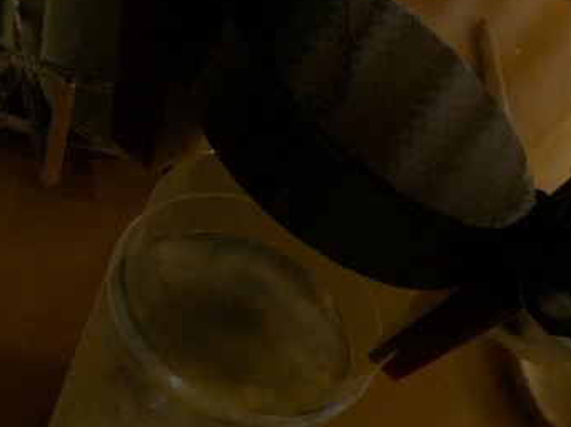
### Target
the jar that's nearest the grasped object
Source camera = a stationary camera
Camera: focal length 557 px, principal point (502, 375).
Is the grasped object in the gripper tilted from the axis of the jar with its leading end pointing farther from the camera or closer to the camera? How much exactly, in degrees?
4 deg closer
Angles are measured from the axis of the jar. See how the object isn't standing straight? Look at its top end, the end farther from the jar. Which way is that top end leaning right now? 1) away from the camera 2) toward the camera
1
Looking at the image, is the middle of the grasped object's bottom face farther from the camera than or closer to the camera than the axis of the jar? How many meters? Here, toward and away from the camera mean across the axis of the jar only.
0.0087 m farther
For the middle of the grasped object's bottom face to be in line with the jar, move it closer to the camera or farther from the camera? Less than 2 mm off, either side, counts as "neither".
Closer
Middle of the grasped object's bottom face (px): (362, 158)
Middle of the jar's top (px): (299, 261)
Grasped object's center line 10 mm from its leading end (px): (401, 104)
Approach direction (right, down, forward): [-0.64, 0.42, 0.64]
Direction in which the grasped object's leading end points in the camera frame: [-0.65, 0.47, 0.59]
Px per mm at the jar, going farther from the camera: 4.9
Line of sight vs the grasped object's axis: 59 deg
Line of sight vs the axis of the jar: 44 deg
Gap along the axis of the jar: 0.0151 m
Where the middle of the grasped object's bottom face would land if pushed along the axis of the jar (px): (315, 223)
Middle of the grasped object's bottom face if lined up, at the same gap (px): (346, 196)
